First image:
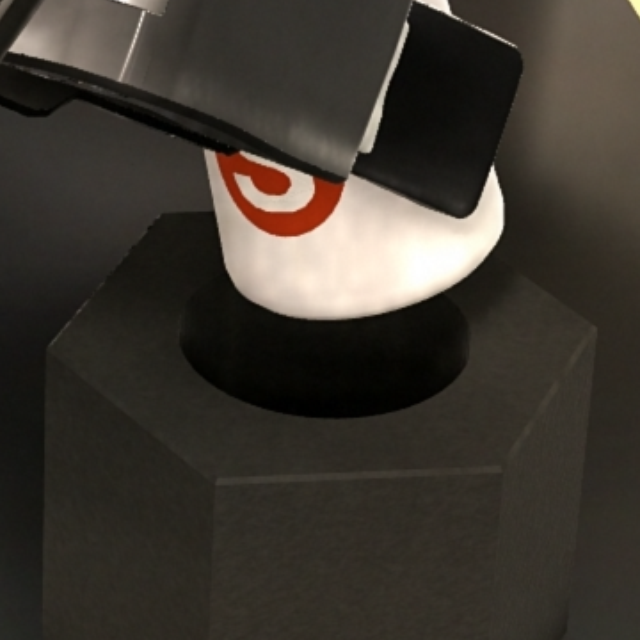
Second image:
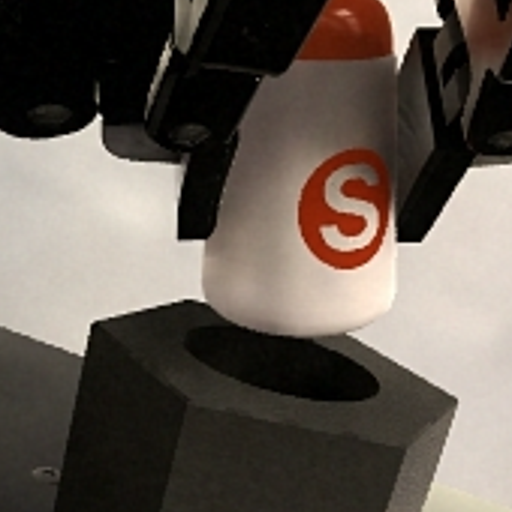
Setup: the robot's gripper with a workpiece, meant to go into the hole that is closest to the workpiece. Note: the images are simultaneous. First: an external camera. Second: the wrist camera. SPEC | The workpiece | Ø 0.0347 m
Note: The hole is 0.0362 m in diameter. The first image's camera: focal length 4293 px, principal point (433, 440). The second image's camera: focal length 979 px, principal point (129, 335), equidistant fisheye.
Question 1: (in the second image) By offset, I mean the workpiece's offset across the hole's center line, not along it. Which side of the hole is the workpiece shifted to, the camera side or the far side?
The far side, 5.7 mm.

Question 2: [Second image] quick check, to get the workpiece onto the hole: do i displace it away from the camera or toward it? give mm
toward the camera, 5.7 mm

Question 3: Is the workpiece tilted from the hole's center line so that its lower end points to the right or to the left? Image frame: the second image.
Right

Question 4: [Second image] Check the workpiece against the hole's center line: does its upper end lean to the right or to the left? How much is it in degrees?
11° left

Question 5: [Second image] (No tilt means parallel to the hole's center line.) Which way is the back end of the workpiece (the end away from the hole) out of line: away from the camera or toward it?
Toward it
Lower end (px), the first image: (370, 257)
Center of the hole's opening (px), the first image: (324, 334)
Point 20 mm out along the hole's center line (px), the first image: (332, 195)
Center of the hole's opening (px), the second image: (281, 360)
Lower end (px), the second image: (297, 302)
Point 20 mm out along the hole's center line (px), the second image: (309, 253)
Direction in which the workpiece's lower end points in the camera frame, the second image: [0.03, 0.90, 0.43]
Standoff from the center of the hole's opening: 9.7 mm
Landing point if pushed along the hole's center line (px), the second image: (284, 352)
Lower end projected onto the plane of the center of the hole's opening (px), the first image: (365, 324)
